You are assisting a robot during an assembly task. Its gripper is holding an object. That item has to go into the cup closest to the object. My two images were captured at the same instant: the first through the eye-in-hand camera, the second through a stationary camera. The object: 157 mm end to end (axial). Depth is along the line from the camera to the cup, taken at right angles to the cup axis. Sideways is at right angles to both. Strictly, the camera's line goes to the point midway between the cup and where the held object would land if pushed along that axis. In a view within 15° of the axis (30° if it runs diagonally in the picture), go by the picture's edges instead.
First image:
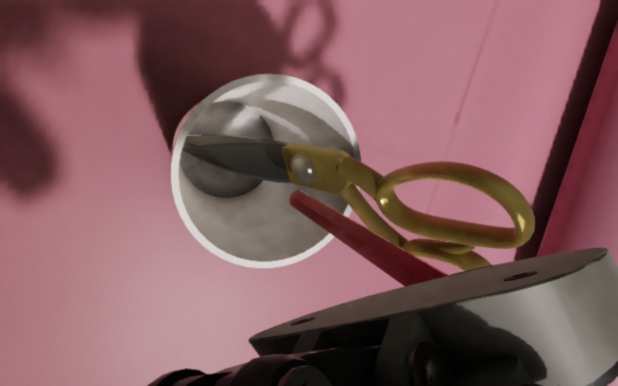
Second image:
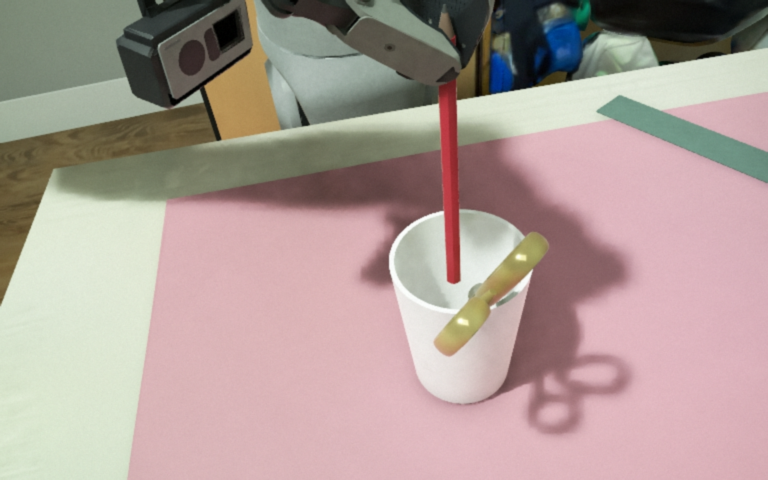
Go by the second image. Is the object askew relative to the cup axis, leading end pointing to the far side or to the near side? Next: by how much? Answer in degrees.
near side, 1 deg
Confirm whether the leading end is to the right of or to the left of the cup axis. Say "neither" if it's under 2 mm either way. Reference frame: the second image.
left
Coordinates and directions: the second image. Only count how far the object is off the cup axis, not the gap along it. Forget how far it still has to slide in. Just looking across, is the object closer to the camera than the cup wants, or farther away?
closer
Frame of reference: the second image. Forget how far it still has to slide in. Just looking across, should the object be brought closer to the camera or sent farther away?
farther away
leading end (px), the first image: (298, 199)
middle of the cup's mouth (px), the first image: (271, 173)
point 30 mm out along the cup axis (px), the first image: (290, 184)
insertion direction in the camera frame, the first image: [-0.30, -0.17, 0.94]
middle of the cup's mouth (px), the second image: (460, 258)
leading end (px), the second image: (453, 278)
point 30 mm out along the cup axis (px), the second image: (459, 220)
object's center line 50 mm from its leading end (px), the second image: (451, 211)
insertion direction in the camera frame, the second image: [0.10, 0.71, 0.69]
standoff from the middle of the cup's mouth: 0 mm
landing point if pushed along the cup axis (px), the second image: (453, 278)
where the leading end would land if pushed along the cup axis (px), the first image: (298, 199)
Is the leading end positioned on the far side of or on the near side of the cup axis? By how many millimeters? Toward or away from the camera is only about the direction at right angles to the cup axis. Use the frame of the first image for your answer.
far side, 16 mm
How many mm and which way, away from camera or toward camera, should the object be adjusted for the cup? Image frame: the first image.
16 mm toward the camera.
